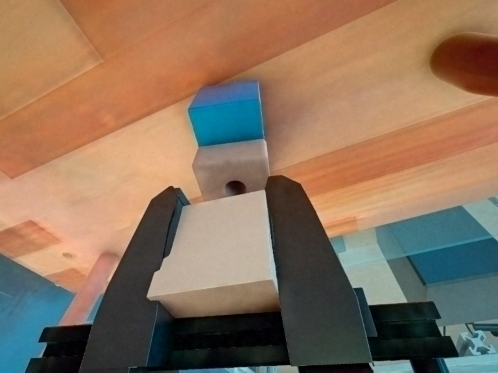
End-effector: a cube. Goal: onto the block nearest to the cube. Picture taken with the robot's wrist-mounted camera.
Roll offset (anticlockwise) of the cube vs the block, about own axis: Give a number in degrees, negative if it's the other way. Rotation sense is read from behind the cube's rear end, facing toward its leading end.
7

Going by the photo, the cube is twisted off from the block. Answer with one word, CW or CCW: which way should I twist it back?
CW

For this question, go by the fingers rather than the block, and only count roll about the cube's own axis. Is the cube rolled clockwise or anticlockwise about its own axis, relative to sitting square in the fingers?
Anticlockwise

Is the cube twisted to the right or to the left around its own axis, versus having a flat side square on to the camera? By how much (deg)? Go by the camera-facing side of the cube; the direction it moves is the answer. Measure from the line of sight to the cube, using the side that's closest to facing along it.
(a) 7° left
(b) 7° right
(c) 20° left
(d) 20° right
c

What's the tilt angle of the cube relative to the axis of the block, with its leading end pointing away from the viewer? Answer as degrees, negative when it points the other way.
-1

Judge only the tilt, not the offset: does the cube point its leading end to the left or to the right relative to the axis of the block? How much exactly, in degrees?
Left, 1°

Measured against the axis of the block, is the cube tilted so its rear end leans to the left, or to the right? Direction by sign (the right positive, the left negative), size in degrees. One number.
1
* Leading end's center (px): [232, 227]
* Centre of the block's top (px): [235, 189]
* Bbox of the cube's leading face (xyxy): [174, 189, 280, 256]
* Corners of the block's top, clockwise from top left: [189, 164], [267, 154], [273, 210], [208, 216]
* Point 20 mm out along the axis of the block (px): [232, 225]
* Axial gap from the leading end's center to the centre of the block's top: 0.0209 m
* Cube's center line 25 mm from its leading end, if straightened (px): [226, 299]
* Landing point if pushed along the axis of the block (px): [235, 189]
